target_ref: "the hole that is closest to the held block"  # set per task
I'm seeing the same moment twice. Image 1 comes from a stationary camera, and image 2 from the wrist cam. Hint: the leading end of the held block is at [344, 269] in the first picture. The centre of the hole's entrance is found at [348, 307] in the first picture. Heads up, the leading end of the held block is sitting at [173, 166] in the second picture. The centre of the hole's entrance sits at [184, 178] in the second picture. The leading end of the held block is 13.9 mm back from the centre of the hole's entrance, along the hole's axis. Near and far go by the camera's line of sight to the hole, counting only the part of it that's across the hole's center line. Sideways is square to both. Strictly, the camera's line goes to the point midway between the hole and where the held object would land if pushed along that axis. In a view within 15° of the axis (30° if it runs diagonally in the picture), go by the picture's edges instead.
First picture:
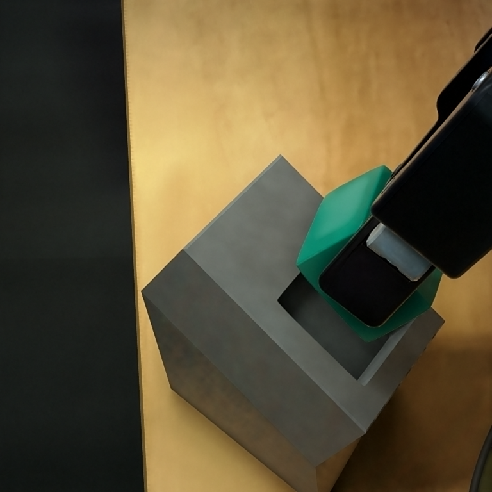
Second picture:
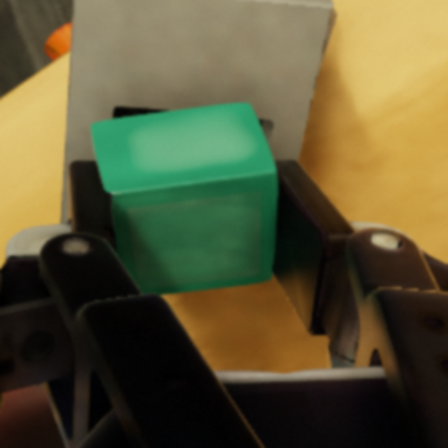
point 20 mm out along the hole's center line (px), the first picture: [387, 277]
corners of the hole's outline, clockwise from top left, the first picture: [335, 232], [417, 315], [363, 389], [274, 299]
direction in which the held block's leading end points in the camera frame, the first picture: [-0.71, 0.39, 0.58]
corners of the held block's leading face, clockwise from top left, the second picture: [88, 118], [250, 99], [248, 209], [105, 226]
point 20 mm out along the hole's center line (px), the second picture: [186, 220]
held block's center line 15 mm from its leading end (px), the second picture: [182, 212]
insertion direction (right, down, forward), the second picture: [0.05, -0.47, 0.88]
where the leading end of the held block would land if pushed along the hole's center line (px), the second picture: [172, 140]
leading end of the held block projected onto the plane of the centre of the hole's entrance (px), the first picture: [318, 290]

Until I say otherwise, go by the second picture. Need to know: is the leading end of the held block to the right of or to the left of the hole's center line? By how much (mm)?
2 mm left

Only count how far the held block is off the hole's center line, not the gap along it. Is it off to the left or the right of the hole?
left

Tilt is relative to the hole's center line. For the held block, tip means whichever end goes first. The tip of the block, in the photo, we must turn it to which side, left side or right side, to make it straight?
right

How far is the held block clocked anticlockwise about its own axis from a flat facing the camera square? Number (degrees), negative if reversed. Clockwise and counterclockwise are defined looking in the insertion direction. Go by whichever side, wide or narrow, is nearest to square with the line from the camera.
-6

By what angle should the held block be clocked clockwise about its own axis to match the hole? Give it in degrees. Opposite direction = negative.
10

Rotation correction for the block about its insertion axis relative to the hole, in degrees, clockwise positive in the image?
+10

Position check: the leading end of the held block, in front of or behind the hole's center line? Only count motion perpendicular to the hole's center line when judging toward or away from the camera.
in front

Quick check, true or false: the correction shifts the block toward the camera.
False

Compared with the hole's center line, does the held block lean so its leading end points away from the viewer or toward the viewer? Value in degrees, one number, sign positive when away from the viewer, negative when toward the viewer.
-13

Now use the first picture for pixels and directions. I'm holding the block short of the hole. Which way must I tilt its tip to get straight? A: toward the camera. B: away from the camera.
B
